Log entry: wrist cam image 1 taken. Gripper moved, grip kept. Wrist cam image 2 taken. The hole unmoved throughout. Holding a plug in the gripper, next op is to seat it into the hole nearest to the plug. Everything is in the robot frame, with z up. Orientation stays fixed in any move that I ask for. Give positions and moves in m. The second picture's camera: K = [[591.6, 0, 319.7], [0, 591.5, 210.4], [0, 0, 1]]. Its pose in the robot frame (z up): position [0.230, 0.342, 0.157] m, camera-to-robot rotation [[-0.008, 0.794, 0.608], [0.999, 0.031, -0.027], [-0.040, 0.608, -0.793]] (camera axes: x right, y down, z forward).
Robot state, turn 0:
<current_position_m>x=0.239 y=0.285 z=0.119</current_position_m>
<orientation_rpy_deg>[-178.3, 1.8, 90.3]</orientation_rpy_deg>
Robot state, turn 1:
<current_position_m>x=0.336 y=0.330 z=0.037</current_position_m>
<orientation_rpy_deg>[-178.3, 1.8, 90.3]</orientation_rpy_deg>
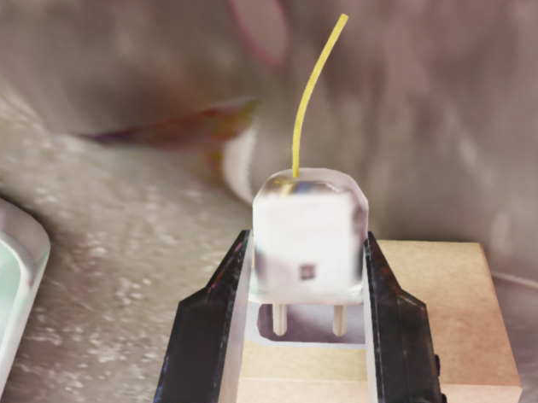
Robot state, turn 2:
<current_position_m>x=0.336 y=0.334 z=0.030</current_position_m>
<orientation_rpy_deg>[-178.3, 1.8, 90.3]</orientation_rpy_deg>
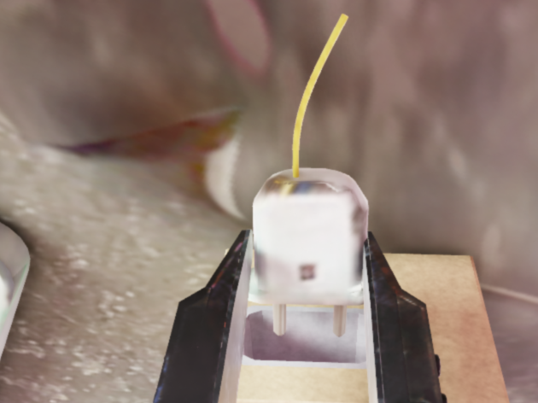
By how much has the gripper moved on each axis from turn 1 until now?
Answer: x=0.000 y=0.004 z=-0.007

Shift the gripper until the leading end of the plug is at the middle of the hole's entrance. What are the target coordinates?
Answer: x=0.337 y=0.334 z=0.029
